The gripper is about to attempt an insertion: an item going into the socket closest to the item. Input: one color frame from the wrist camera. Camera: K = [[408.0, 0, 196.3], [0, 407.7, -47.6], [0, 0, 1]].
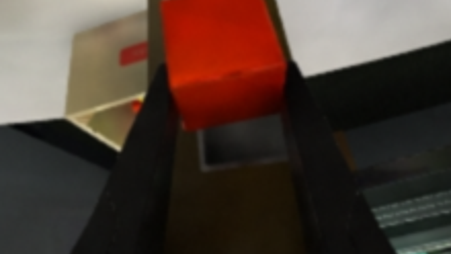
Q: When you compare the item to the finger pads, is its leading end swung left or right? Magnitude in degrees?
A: 1° right
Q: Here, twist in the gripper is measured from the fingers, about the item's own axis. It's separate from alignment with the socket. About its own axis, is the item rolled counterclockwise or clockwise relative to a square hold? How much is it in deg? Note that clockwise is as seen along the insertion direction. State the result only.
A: 11° counterclockwise
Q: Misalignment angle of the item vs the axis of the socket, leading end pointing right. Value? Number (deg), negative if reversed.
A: 0
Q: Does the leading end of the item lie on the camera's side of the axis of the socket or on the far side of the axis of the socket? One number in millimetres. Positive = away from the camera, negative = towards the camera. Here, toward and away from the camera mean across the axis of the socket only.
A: -0.4
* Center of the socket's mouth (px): [243, 117]
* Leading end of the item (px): [224, 79]
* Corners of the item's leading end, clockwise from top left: [173, 50], [258, 33], [283, 113], [184, 133]
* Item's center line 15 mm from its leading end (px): [221, 55]
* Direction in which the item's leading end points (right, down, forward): [0.11, 0.70, 0.71]
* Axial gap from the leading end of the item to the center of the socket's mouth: 30.7 mm
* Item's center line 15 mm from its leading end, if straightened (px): [221, 55]
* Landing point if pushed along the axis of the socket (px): [229, 119]
